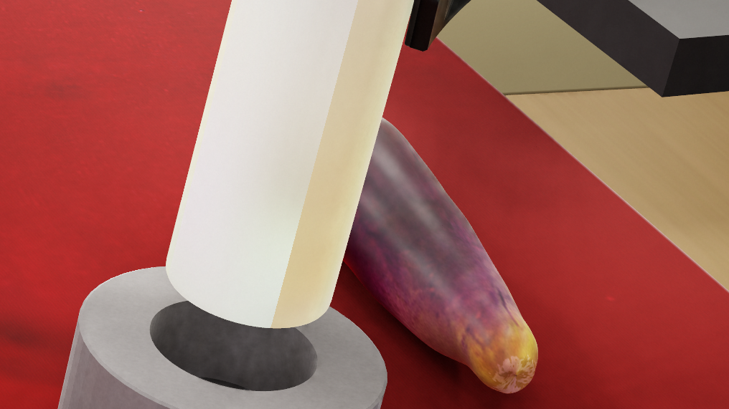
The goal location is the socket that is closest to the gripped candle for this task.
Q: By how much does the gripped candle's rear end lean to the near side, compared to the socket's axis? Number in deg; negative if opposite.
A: -1
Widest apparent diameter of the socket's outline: 171 px
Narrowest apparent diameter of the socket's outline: 83 px
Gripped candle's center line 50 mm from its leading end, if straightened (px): [285, 133]
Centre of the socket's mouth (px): [234, 344]
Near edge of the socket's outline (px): [223, 386]
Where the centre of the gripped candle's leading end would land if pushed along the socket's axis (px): [234, 339]
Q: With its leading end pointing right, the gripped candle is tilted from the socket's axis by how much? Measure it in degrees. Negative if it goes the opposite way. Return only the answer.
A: -1
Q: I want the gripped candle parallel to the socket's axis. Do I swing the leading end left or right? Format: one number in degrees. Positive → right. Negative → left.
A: 1
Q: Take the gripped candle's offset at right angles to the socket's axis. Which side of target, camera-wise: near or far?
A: Far.
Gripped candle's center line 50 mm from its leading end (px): [287, 132]
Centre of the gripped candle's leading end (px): [247, 286]
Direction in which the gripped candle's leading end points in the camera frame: [-0.23, 0.87, 0.44]
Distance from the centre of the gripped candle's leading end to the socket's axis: 3.1 mm
